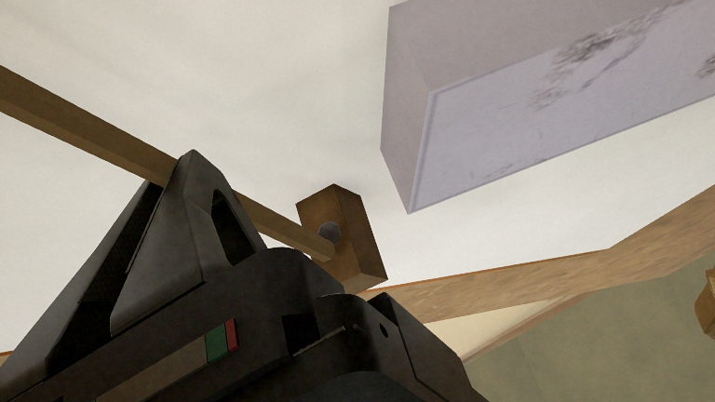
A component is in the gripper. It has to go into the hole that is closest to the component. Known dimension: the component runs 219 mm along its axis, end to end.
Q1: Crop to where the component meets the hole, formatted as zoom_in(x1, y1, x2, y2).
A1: zoom_in(280, 200, 380, 300)
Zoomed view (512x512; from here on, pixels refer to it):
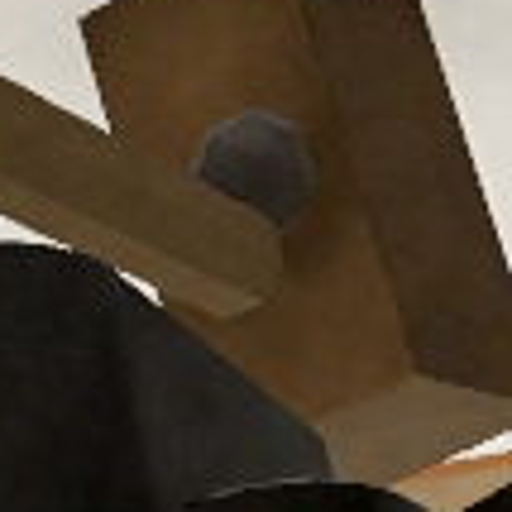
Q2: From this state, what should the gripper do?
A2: Swing the component's rear end 6 degrees down in the image, pivoting on its leading end. Shift the component 7 mm up in the image and 4 mm away from the camera. Then slide it straight in.
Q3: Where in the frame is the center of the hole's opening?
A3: [249, 179]
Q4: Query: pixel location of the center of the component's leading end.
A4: [230, 261]
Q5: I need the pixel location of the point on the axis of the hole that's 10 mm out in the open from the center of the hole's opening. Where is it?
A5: [183, 158]
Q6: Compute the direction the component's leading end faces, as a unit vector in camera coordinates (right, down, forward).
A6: [0.42, 0.30, 0.86]
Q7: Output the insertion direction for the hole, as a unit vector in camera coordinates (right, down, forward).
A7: [0.47, 0.21, 0.86]
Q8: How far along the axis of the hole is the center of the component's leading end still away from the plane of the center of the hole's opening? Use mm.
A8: 6 mm
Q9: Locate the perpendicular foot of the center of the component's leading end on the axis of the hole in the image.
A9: [209, 166]
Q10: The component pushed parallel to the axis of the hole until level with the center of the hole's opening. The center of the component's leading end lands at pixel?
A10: [271, 272]
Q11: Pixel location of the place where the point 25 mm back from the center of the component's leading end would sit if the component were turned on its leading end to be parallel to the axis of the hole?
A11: [48, 211]
